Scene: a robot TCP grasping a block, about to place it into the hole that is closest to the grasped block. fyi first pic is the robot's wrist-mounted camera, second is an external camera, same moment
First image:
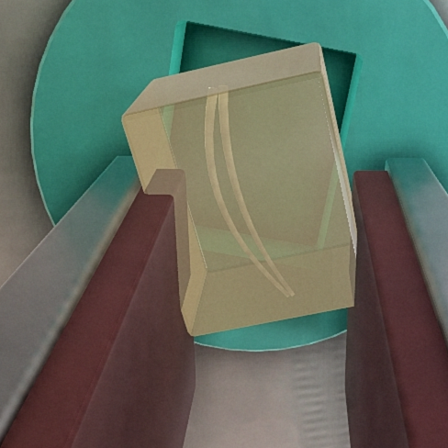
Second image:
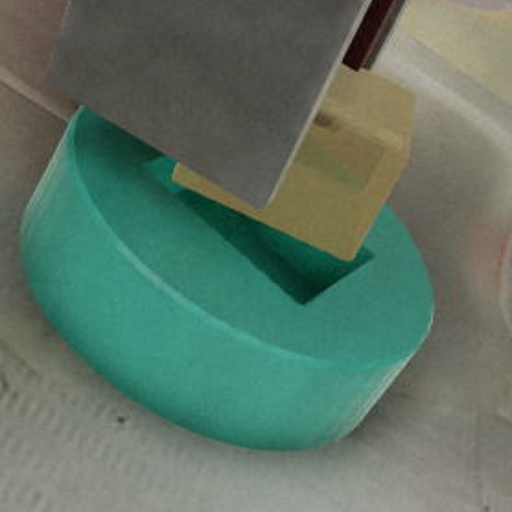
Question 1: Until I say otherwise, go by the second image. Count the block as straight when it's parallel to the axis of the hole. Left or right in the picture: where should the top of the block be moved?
Right

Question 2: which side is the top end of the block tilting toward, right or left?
left

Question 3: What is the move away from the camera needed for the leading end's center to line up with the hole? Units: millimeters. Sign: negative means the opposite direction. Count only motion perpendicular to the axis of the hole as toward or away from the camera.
1.0

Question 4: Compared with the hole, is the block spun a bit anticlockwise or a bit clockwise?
anticlockwise

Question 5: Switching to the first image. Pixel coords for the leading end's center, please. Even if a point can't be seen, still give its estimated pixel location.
(259,163)

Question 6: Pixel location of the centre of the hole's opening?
(250,150)

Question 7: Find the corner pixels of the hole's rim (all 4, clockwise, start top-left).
(176,19), (364,55), (318,270), (145,239)

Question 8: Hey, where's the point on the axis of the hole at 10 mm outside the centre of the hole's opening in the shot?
(245,171)

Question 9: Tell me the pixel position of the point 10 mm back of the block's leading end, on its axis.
(253,198)

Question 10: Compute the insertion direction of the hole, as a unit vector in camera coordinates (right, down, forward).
[0.02, -0.31, 0.95]

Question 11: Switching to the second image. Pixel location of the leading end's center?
(271,188)

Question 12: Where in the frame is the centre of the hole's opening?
(263,212)

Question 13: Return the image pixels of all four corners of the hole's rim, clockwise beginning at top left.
(140,165), (230,130), (375,256), (301,306)

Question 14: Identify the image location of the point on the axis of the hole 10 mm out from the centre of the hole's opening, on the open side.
(307,144)

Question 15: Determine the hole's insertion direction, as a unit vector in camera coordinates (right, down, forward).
[-0.52, 0.67, 0.53]

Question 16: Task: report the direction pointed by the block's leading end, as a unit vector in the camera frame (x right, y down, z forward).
[-0.44, 0.73, 0.52]

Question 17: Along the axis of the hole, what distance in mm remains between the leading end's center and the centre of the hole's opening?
3.6 mm

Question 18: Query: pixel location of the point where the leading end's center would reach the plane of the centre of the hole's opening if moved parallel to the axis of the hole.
(256,213)

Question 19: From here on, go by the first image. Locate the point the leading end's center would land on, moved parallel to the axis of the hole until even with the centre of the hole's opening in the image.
(260,156)
